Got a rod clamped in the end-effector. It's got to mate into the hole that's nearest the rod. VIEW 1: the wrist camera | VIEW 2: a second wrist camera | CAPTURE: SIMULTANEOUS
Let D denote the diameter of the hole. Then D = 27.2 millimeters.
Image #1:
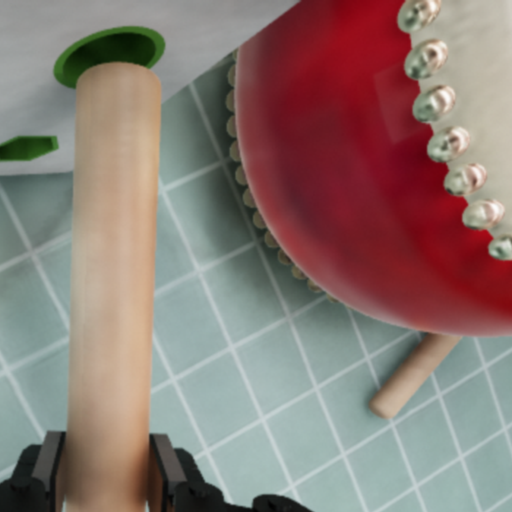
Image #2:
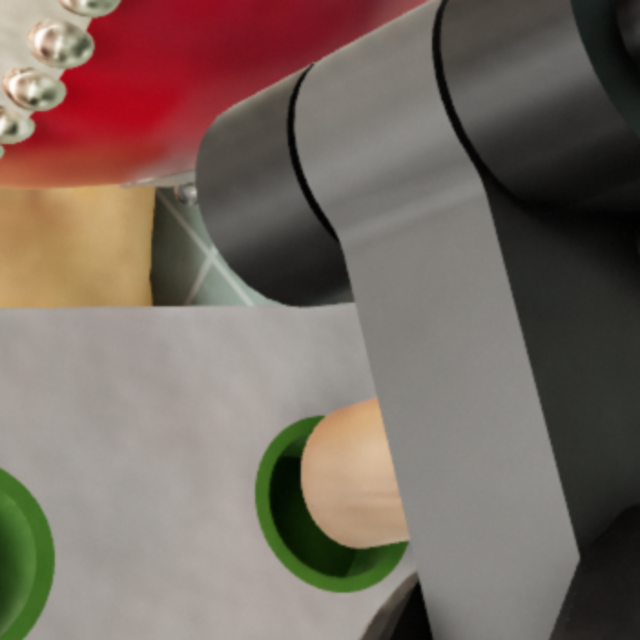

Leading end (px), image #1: [119, 77]
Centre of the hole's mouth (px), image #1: [108, 61]
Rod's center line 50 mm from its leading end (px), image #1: [113, 253]
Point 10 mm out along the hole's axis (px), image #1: [115, 98]
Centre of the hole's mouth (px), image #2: [337, 500]
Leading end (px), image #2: [346, 479]
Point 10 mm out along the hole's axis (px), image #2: [367, 482]
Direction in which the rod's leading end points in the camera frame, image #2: [-0.80, 0.31, 0.51]
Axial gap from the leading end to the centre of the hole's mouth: 4.1 mm
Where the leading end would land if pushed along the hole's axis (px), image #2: [334, 486]
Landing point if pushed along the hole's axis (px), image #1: [116, 62]
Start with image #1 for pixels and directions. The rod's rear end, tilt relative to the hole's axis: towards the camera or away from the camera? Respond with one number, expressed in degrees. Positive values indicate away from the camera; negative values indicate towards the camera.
1
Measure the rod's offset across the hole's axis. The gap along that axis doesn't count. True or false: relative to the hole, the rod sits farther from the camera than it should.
True
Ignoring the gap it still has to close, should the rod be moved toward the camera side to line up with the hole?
Yes
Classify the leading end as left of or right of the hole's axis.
Right
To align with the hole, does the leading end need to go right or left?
Left
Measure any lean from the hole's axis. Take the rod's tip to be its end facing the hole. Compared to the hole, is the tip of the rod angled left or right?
Right.
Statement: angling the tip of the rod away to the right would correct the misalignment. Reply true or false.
false
